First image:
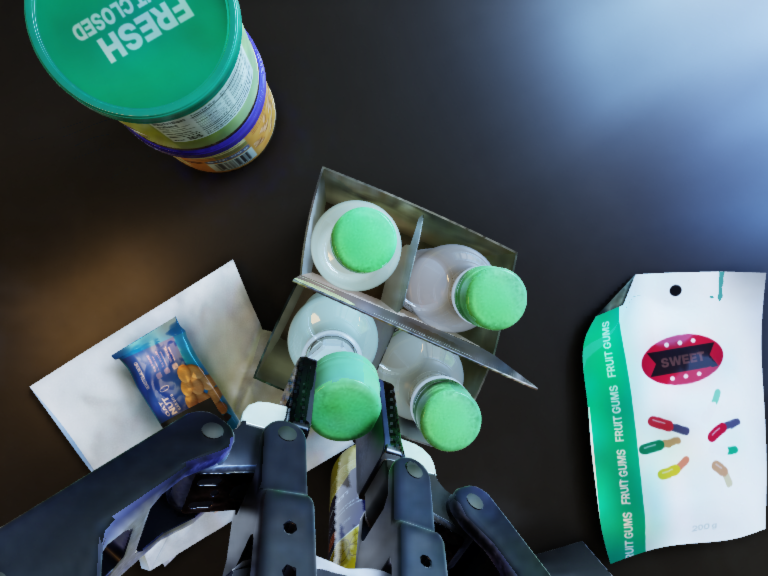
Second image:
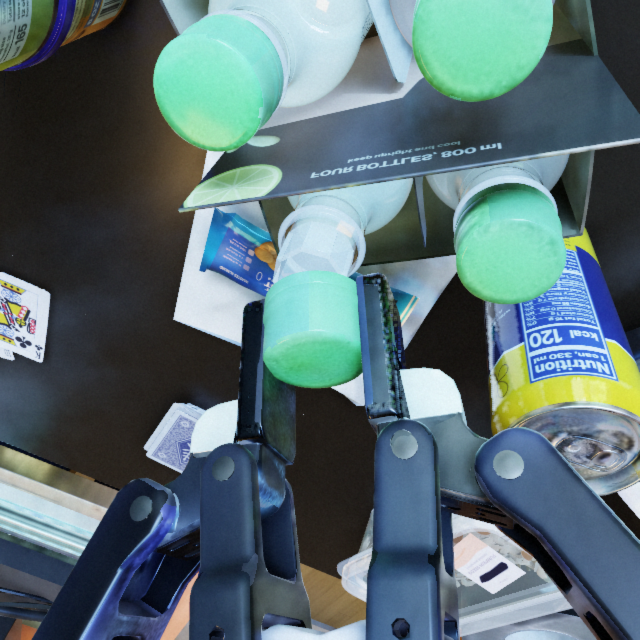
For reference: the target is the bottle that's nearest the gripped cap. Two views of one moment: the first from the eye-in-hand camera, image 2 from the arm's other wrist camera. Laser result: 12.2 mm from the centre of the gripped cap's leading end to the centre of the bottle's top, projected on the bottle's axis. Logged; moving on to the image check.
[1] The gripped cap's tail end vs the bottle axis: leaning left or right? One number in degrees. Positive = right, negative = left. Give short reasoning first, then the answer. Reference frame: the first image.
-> Leading end at [343, 382]
10 mm back along its center line: [343, 398]
If it were straight, that would be at [343, 390]
The difference has a component of 0.1 px right
At about 2.95 px/mm, that's 0.1 / 2.95 = 0.0 mm
Its tail end leans asin(0.0 / 10) = 0° that way
Answer: 0
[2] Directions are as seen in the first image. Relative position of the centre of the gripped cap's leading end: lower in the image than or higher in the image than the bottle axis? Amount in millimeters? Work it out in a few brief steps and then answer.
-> Leading end at [343, 382], bottle at [330, 370]
Gap along the axis ≈ 12.2 mm
Pushed straight on, it lands at [342, 374]
Its miss has a component of 3.7 px down in the image
Scale that way ≈ 2.55 px/mm
Offset = 3.7 / 2.55 = 1.5 mm
Answer: 1.5 mm lower
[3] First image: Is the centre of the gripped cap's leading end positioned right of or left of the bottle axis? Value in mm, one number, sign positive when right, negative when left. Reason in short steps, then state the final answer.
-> Leading end at [343, 382], bottle at [330, 370]
Gap along the axis ≈ 12.2 mm
Pushed straight on, it lands at [342, 374]
Its miss has a component of 11.7 px right
Scale that way ≈ 2.6 px/mm
Offset = 11.7 / 2.6 = 4.5 mm
Answer: 4.5
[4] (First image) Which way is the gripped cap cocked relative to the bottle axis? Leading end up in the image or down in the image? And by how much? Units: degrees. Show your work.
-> Leading end at [343, 382]
10 mm back along its center line: [343, 398]
If it were straight, that would be at [343, 390]
The difference has a component of 8.7 px down in the image
At about 2.9 px/mm, that's 8.7 / 2.9 = 3.0 mm
Its tail end leans asin(3.0 / 10) = 17° that way, so its leading end points up in the image
Answer: 17 degrees up
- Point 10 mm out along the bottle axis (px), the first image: [330, 377]
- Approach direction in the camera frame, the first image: [-0.10, -0.06, 0.99]
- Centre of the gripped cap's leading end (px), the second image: [316, 304]
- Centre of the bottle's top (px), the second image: [308, 280]
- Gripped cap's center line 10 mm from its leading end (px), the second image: [316, 337]
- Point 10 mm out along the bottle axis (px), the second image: [300, 302]
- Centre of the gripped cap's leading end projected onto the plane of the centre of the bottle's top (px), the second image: [325, 276]
